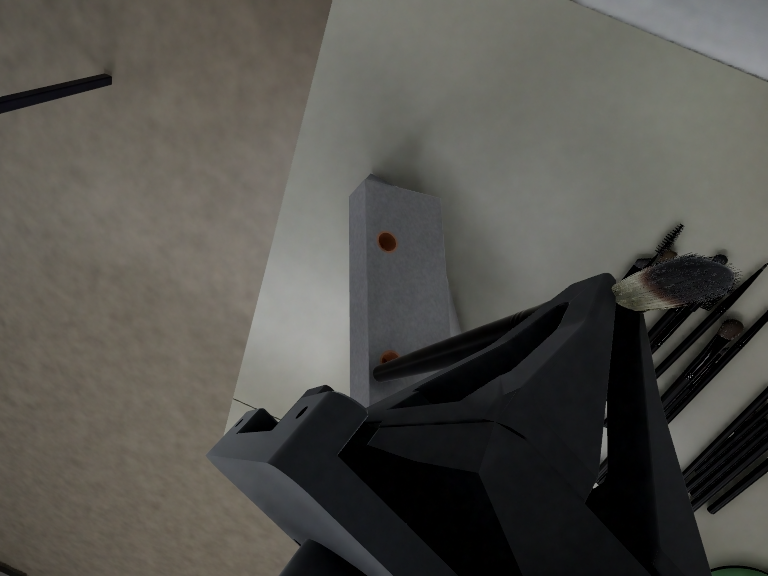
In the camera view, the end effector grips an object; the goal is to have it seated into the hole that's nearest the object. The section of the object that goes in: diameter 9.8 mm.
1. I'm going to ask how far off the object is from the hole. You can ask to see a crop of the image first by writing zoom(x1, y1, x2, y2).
zoom(330, 330, 430, 430)
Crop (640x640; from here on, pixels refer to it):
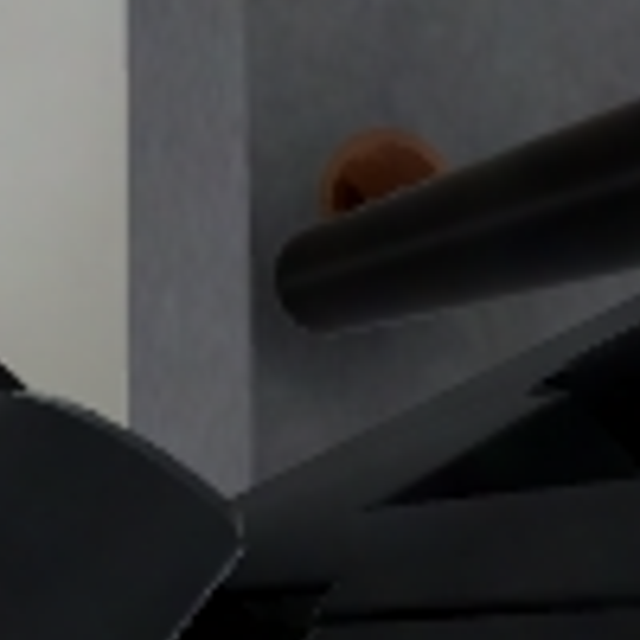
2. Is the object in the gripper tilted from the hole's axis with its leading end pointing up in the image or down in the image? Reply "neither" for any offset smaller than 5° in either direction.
neither
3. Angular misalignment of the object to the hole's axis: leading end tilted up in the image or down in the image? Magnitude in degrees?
1° up
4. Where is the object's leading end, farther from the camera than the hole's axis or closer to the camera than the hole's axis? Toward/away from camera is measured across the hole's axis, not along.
closer
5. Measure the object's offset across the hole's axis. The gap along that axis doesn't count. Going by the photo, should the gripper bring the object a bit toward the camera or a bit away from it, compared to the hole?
A bit away from the camera, 10.1 mm.
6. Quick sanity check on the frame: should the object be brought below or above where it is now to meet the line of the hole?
Above
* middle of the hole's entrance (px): (392, 210)
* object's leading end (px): (317, 282)
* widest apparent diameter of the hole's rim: 138 px
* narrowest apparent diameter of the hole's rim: 117 px
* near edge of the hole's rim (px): (335, 230)
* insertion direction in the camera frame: [-0.47, 0.30, 0.83]
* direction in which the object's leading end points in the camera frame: [-0.45, 0.28, 0.84]
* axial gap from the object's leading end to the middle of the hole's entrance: 1.5 mm
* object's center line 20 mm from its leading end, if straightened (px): (435, 242)
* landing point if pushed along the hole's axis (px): (309, 285)
